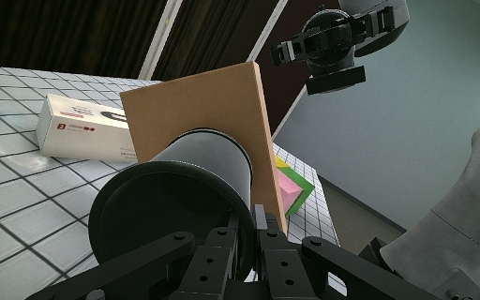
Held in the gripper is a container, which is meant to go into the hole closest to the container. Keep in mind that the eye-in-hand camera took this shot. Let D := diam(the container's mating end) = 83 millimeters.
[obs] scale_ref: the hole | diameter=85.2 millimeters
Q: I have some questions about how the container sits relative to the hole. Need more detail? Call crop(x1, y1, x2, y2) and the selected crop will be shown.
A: crop(90, 70, 300, 280)
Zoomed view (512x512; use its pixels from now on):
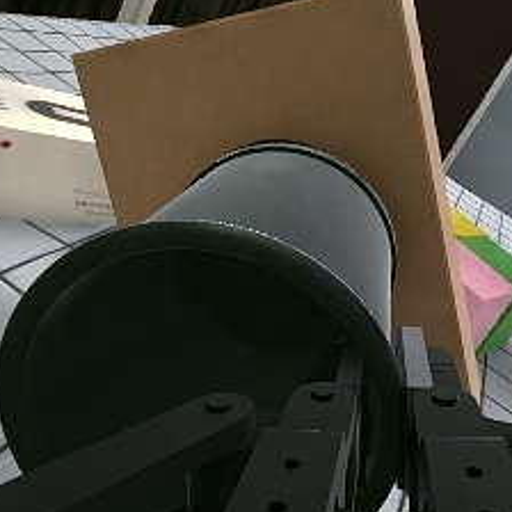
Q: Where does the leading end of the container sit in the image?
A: (283, 253)
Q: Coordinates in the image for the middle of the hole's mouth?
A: (281, 248)
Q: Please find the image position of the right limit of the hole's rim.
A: (389, 255)
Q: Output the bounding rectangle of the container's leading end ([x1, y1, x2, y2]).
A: [173, 143, 396, 353]
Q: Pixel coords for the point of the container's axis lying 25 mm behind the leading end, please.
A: (269, 282)
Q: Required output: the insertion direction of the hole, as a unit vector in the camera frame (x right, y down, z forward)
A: [0.21, -0.21, 0.95]
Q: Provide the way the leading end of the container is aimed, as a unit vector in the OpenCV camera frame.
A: [0.05, -0.28, 0.96]
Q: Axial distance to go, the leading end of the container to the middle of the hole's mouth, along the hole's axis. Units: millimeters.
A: 12.4 mm
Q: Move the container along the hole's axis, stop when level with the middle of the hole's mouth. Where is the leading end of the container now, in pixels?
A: (294, 244)
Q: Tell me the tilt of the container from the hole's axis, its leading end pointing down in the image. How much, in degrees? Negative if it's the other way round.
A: -4
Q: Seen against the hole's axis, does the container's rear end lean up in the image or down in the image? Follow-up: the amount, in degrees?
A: 4° down
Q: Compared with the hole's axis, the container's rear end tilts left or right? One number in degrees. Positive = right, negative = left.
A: 9
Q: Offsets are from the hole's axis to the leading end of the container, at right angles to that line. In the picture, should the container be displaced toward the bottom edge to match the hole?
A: Yes
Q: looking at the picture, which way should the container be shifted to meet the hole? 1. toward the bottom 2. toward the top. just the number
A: 1
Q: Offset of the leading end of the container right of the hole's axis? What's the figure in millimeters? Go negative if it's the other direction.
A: 5.3
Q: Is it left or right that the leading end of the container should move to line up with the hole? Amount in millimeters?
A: 5.3 mm left
